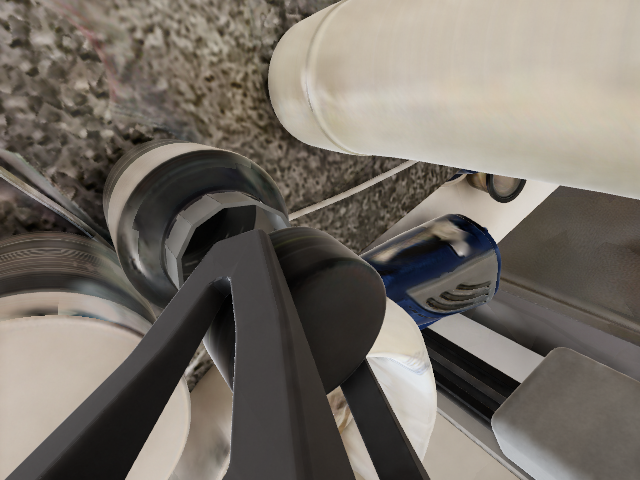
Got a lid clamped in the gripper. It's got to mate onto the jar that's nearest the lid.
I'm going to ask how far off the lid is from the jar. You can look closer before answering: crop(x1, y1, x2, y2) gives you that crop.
crop(70, 140, 410, 480)
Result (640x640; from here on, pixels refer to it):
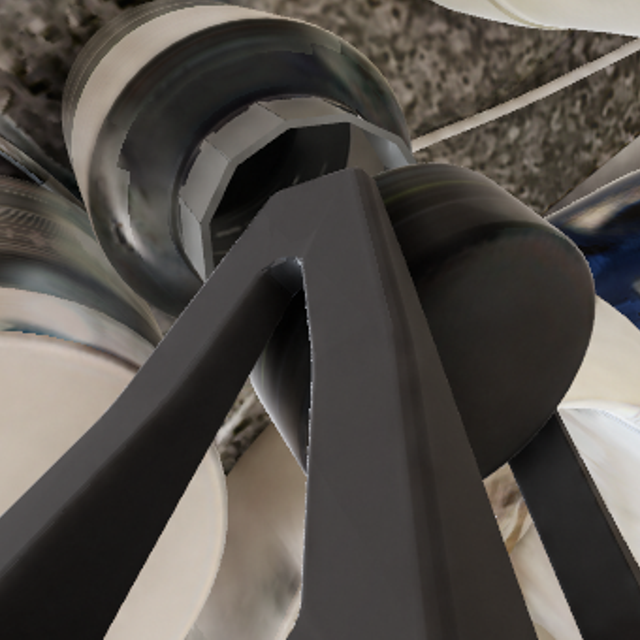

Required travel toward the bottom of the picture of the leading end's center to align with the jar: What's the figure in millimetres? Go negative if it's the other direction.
-5.0

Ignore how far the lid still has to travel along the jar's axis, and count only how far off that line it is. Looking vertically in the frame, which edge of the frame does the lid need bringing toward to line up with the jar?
The top edge

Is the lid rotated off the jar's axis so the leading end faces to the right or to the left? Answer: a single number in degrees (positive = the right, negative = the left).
-4

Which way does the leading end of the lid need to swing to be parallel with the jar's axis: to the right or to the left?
Right

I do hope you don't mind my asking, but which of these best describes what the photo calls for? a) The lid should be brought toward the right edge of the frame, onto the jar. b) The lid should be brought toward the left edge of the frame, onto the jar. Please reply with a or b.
b

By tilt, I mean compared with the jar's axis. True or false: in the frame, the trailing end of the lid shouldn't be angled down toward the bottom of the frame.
True

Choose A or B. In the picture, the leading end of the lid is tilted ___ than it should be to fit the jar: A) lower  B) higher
B

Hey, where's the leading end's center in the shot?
(392, 300)

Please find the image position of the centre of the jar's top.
(324, 233)

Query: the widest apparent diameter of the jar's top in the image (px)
246

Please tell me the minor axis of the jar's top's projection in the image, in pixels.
216

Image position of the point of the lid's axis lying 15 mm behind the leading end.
(445, 359)

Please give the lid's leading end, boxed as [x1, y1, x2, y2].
[243, 159, 517, 427]

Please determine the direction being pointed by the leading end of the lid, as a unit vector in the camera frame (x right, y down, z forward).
[-0.55, -0.44, 0.71]

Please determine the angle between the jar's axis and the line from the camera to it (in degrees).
27

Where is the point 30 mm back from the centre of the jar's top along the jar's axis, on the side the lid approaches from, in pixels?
(400, 299)

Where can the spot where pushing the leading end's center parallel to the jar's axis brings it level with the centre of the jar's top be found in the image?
(344, 257)
